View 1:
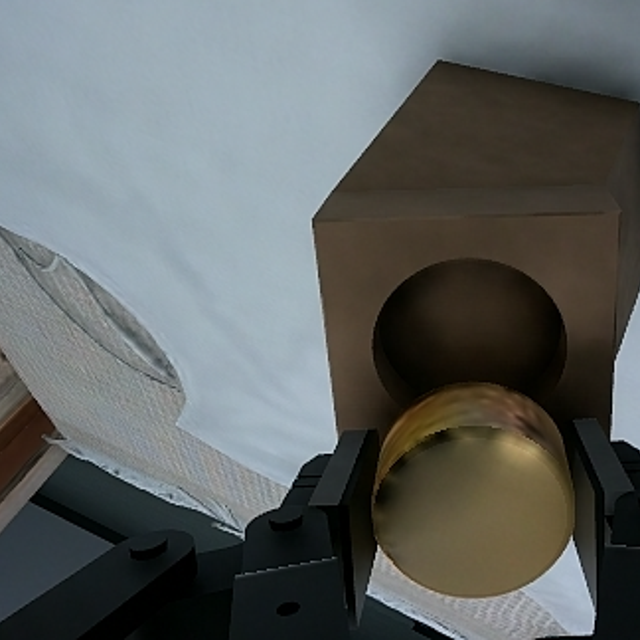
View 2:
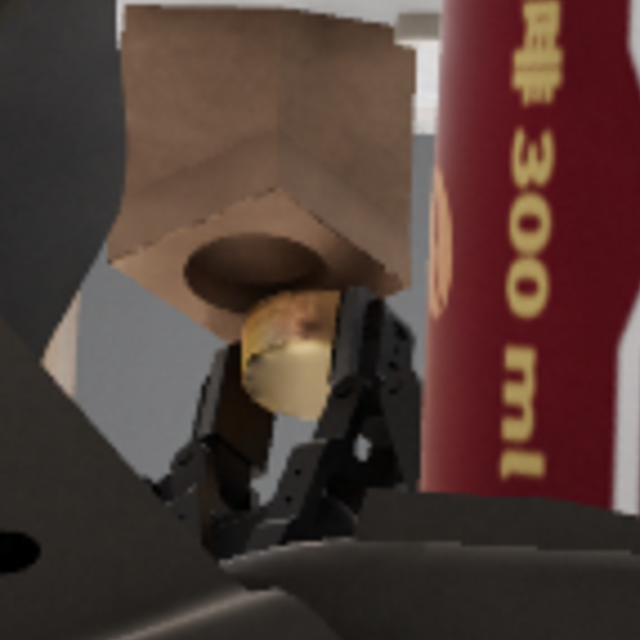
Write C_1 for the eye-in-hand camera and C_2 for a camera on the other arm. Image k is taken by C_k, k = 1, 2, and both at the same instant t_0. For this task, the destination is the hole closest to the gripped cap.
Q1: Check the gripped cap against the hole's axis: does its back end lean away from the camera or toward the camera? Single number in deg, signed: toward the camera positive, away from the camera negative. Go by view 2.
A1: +3

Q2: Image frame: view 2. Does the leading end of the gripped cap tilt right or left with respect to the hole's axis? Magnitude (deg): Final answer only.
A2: Right, 1°

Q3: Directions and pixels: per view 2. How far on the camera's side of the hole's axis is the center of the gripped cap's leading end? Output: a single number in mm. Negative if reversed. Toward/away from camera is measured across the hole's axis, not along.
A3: -19.6

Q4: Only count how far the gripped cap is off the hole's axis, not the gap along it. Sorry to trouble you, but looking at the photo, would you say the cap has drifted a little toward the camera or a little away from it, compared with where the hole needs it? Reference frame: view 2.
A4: away
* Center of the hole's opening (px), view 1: [469, 350]
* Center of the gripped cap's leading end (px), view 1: [472, 465]
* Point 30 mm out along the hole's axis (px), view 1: [468, 430]
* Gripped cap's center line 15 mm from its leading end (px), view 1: [473, 508]
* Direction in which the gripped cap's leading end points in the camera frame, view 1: [-0.02, -0.33, 0.94]
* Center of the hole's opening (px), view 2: [257, 275]
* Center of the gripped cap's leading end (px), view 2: [313, 330]
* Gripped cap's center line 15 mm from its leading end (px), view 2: [312, 372]
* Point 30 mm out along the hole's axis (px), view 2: [256, 364]
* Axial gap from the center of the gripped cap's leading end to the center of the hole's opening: 5.5 mm
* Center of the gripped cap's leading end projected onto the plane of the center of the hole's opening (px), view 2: [312, 314]
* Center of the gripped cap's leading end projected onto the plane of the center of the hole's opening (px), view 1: [472, 450]
